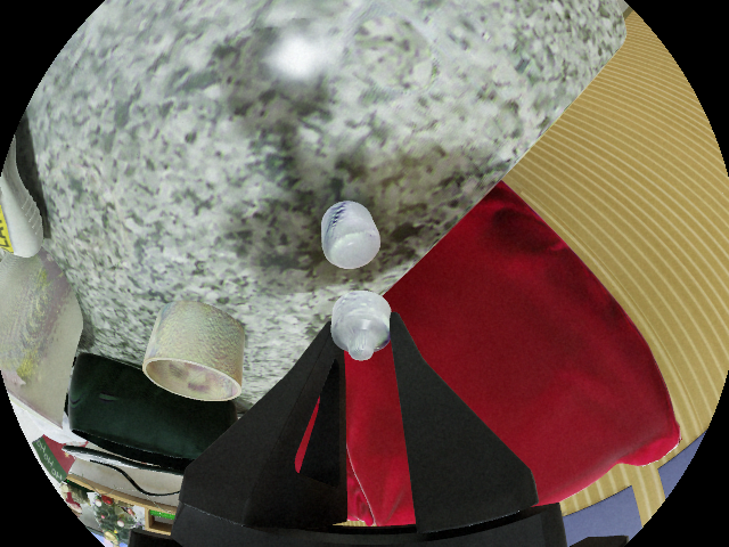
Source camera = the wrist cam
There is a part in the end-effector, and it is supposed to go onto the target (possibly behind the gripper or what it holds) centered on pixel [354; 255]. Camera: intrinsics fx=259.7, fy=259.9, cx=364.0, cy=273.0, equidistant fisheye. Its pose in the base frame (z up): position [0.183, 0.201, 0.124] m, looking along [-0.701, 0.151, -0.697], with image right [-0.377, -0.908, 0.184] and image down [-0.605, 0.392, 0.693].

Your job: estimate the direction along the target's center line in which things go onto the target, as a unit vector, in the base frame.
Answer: [0.00, 0.00, -1.00]
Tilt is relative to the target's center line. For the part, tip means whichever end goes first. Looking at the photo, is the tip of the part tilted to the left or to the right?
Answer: To the right.
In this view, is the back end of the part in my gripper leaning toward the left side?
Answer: Yes
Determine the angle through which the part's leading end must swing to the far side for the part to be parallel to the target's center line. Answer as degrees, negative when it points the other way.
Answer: -10
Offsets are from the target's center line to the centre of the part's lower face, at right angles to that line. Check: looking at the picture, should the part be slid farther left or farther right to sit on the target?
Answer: Farther right
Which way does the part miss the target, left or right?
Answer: left
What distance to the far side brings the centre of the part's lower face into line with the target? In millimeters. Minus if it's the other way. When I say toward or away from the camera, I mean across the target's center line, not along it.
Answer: 0
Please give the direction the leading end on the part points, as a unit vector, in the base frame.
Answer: [-0.21, -0.12, -0.97]
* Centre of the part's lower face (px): [361, 311]
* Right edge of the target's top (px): [371, 251]
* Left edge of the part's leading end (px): [333, 314]
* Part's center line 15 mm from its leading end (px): [361, 341]
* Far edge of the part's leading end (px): [365, 330]
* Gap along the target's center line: 32 mm
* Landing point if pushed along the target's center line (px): [349, 257]
